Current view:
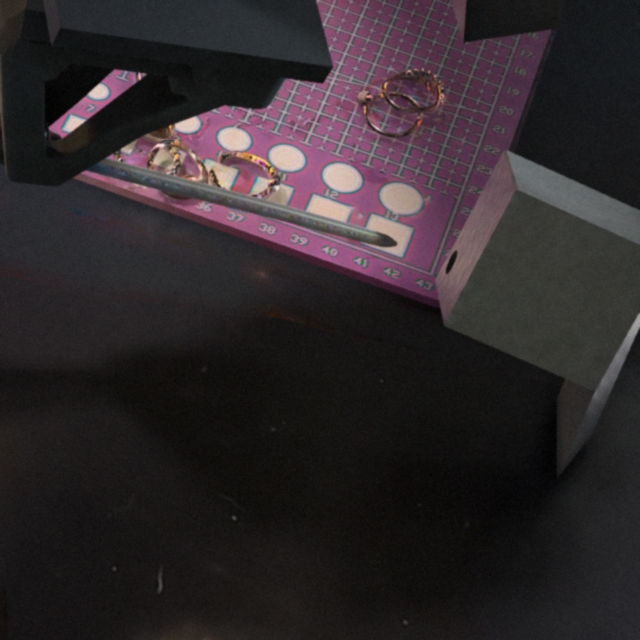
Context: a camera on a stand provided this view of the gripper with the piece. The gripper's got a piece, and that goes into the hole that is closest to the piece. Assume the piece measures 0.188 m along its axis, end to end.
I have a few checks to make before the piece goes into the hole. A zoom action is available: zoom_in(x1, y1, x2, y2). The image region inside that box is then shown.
zoom_in(270, 150, 460, 340)
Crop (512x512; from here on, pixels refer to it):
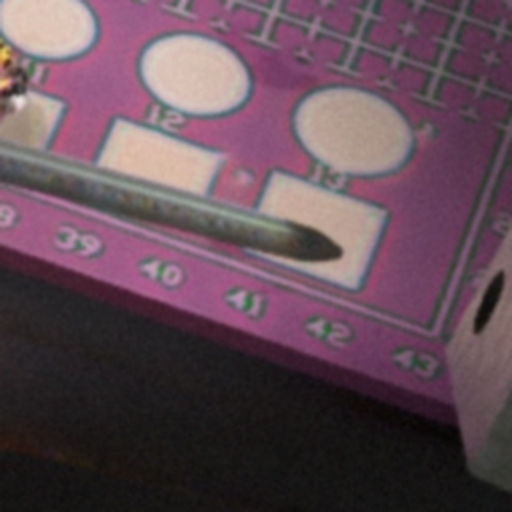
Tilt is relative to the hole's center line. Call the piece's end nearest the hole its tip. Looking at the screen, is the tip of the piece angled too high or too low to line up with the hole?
Too high
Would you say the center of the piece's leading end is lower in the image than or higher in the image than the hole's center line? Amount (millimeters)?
lower, 1.6 mm
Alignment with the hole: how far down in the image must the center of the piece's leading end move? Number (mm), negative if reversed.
-1.6
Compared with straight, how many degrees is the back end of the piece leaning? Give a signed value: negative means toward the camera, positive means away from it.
-17.0°
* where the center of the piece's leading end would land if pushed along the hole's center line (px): [483, 316]
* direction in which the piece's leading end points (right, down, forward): [0.86, 0.23, 0.46]
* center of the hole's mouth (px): [489, 302]
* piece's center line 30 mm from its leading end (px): [90, 181]
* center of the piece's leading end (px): [342, 254]
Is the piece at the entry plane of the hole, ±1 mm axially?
no
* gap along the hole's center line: 16.2 mm
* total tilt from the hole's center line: 18.2°
